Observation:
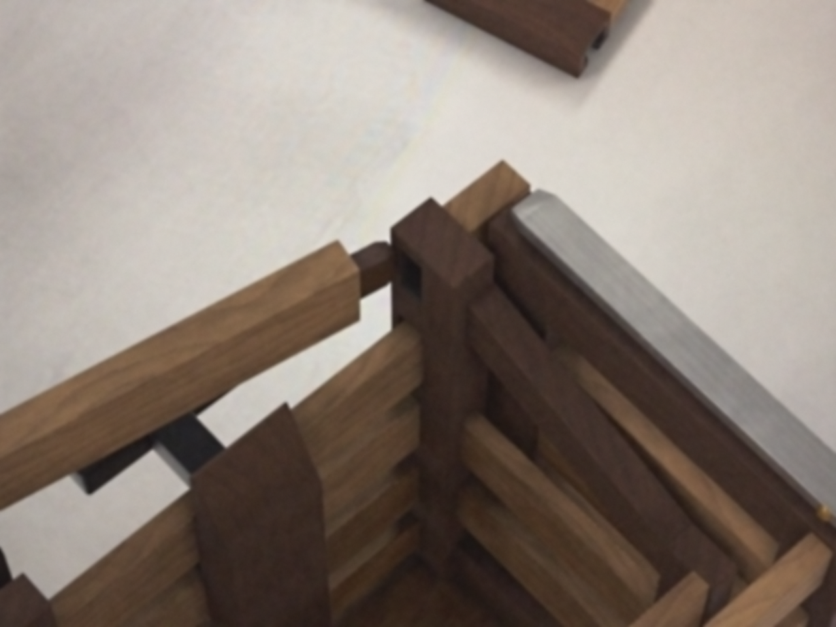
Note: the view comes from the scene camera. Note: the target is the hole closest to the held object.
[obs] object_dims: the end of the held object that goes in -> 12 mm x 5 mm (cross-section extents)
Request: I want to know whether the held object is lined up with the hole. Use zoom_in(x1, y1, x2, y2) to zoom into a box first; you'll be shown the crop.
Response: zoom_in(210, 140, 480, 410)
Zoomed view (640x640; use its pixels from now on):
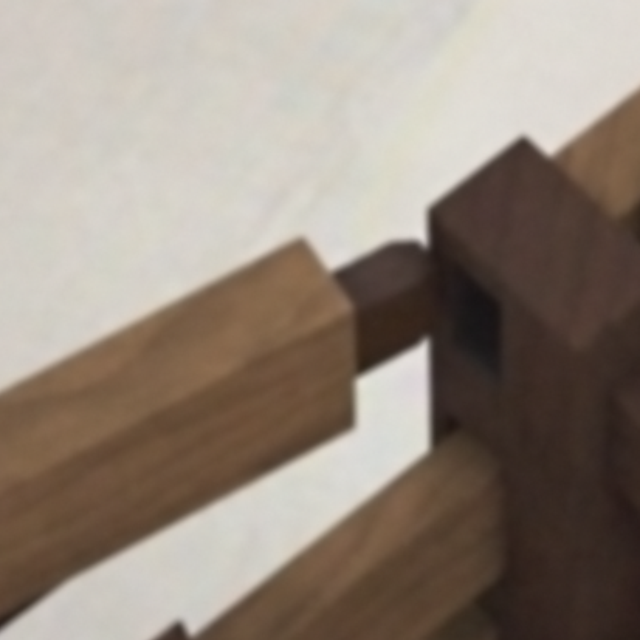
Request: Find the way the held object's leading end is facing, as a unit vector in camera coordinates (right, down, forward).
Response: [0.85, -0.45, 0.26]
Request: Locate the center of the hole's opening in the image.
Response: (476,325)
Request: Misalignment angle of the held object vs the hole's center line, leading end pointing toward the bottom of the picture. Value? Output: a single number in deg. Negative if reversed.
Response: 10
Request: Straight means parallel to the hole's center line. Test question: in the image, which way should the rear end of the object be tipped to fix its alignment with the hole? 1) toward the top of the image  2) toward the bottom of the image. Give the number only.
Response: 2
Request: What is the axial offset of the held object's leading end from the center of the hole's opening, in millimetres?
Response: 1
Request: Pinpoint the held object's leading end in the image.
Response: (429,280)
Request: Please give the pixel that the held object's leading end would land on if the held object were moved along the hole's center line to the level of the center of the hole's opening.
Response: (435,276)
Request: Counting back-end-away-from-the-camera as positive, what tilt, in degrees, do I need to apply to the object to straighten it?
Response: -4 degrees
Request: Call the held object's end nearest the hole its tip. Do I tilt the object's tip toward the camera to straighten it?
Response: No.
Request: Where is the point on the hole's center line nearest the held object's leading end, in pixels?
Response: (470,329)
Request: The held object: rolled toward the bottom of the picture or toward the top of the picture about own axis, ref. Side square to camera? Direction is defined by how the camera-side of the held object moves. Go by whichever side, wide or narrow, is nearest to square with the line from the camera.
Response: up
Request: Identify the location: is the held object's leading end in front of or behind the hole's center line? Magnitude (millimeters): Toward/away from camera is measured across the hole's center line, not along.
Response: 1 mm behind
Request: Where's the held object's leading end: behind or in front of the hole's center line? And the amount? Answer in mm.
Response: 1 mm behind
